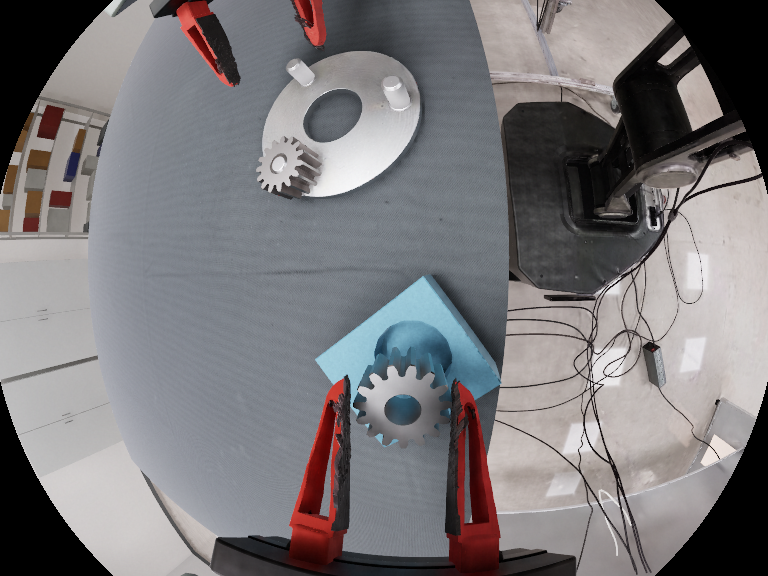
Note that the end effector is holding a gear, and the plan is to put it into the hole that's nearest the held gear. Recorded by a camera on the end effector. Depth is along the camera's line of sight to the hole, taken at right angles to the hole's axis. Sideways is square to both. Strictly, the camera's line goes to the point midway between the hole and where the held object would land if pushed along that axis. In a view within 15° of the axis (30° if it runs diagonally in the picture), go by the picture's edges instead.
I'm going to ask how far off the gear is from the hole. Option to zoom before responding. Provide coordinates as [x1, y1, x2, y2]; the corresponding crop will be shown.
[320, 270, 490, 440]
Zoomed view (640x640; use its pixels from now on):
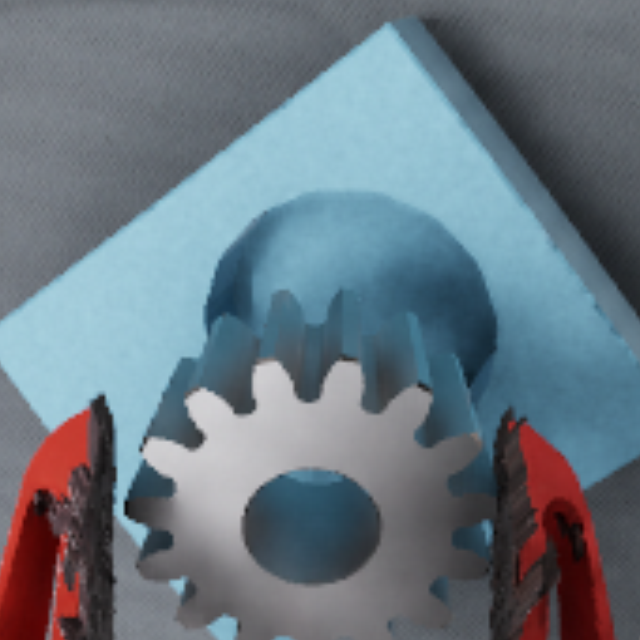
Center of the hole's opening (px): (347, 335)
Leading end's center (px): (318, 434)
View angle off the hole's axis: 21.8 deg
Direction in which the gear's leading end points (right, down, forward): [0.10, -0.08, 0.99]
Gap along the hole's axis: 17.5 mm
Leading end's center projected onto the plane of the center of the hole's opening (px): (342, 386)
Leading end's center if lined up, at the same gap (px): (323, 377)
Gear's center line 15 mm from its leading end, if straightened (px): (292, 484)

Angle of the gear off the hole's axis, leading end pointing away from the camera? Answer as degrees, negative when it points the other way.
4.4

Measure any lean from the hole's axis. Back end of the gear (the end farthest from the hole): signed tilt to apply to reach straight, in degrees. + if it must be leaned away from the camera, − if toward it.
4.4°

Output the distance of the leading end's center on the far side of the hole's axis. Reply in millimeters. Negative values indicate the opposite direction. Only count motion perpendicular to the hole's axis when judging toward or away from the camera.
7.8

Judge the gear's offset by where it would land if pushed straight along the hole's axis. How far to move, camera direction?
7.8 mm toward the camera.

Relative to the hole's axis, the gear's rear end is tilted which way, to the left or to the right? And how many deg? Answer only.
Right, 9.5 deg

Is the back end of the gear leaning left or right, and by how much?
Right, 9.5°
